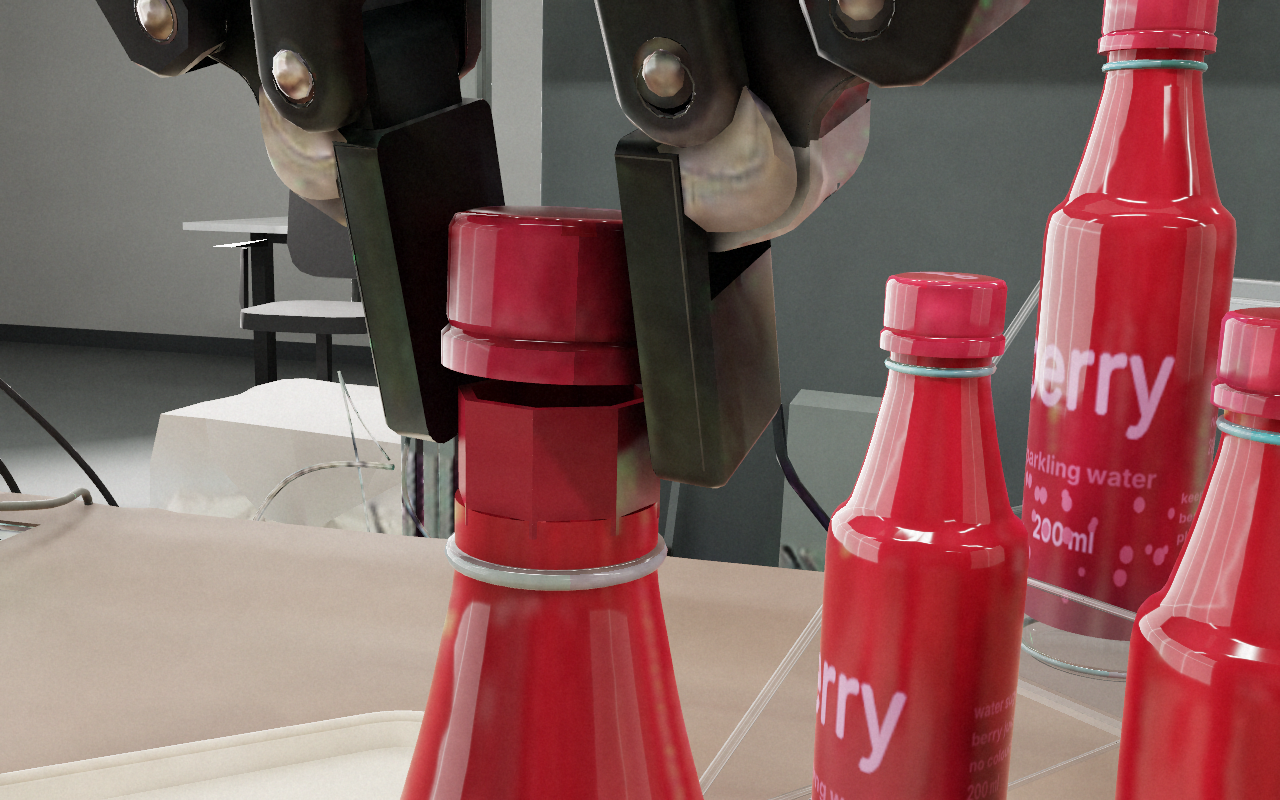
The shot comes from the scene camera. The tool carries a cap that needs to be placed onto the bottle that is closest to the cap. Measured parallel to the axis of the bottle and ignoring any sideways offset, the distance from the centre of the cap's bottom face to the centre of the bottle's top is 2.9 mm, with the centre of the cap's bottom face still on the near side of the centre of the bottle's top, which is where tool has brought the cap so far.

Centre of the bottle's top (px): (559, 391)
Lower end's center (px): (567, 364)
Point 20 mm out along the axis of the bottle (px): (561, 216)
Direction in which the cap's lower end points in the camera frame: [-0.04, 0.98, 0.17]
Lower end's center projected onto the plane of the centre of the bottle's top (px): (567, 389)
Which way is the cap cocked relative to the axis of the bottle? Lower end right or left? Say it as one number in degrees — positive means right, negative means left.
-1
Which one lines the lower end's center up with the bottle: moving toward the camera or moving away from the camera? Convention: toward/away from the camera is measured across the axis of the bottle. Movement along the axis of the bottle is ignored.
Toward
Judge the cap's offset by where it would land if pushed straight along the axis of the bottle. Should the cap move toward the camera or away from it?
toward
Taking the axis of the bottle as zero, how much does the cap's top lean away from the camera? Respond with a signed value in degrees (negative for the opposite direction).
0
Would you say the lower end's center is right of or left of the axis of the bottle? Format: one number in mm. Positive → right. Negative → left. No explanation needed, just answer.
0.9
